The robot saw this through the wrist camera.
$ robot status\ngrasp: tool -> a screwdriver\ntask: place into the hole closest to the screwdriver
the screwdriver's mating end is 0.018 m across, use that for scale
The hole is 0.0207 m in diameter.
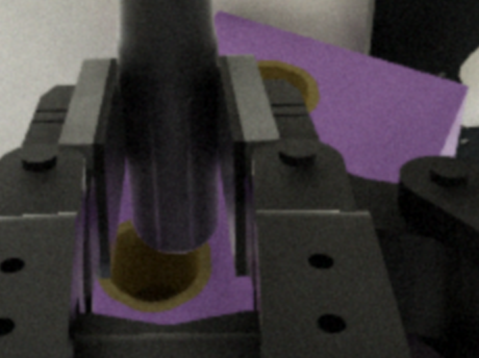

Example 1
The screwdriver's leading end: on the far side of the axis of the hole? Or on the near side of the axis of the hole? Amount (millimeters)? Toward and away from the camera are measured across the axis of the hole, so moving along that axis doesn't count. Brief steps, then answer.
Leading end at [176, 226], hole at [153, 259]
Gap along the axis ≈ 13.8 mm
Pushed straight in, it lands at [177, 269]
Its miss has a component of 10.5 px to the near side
Scale that way ≈ 3.9 px/mm
Offset = 10.5 / 3.9 = 2.7 mm
=> 2.7 mm to the near side
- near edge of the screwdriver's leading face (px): [178, 258]
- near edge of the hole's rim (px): [155, 301]
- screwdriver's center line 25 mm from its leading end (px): [171, 136]
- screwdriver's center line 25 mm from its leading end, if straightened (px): [172, 137]
